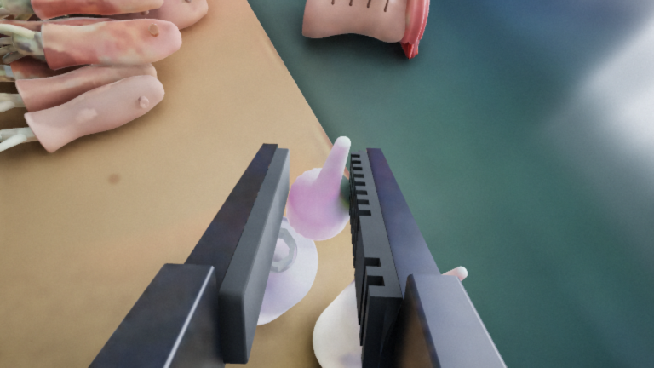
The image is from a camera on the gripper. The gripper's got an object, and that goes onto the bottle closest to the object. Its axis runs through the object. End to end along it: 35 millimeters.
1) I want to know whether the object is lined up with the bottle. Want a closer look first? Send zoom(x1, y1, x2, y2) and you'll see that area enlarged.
zoom(210, 120, 390, 300)
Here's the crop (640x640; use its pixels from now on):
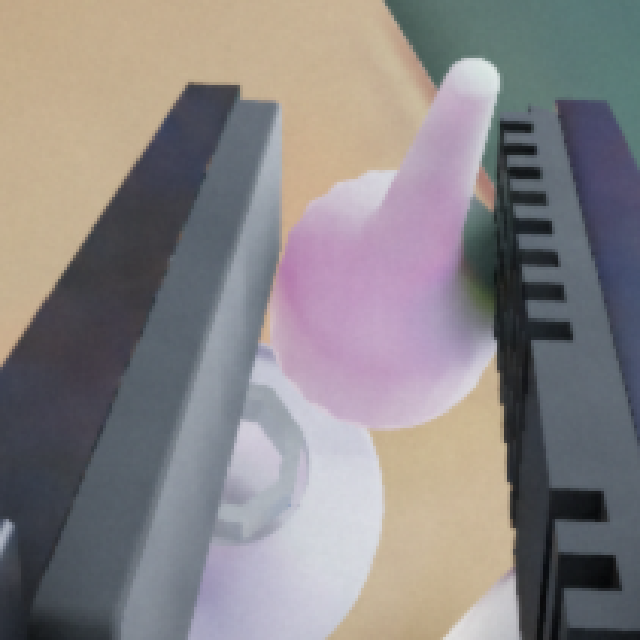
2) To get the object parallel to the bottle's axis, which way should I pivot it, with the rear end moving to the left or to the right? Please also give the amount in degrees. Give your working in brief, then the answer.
Leading end at x=378, y=326
30 mm back along its center line: x=450, y=119
If it were straight, that would be at x=444, y=126
The difference has a component of 4.9 px to the right
At about 18.14 px/mm, that's 4.9 / 18.14 = 0.3 mm
Its rear end leans asin(0.3 / 30) = 1° that way, so its leading end points to the left
Final answer: 1° left
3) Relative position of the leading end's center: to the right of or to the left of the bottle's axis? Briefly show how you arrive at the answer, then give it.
Leading end at x=378, y=326, bottle at x=228, y=447
Gap along the axis ≈ 17.7 mm
Pushed straight on, it lands at x=353, y=402
Its miss has a component of 113.0 px to the right
Scale that way ≈ 11.91 px/mm
Offset = 113.0 / 11.91 = 9.5 mm
Final answer: Right
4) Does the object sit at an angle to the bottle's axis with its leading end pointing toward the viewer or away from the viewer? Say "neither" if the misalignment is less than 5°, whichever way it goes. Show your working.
Leading end at x=378, y=326
30 mm back along its center line: x=450, y=119
If it were straight, that would be at x=444, y=126
The difference has a component of 7.7 px away from the viewer
At about 15.61 px/mm, that's 7.7 / 15.61 = 0.5 mm
Its rear end leans asin(0.5 / 30) = 1° that way, so its leading end points toward the viewer
Final answer: neither
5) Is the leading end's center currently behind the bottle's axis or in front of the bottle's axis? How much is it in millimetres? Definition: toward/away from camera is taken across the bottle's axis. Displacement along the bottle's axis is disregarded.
6.1 mm behind
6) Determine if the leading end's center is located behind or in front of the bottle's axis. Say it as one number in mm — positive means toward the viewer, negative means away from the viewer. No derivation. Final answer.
-6.1
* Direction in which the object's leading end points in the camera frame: [-0.16, 0.44, 0.88]
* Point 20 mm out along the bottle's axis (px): x=235, y=365
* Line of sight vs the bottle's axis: 17°
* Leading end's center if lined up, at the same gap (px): x=234, y=376
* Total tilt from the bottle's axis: 1°
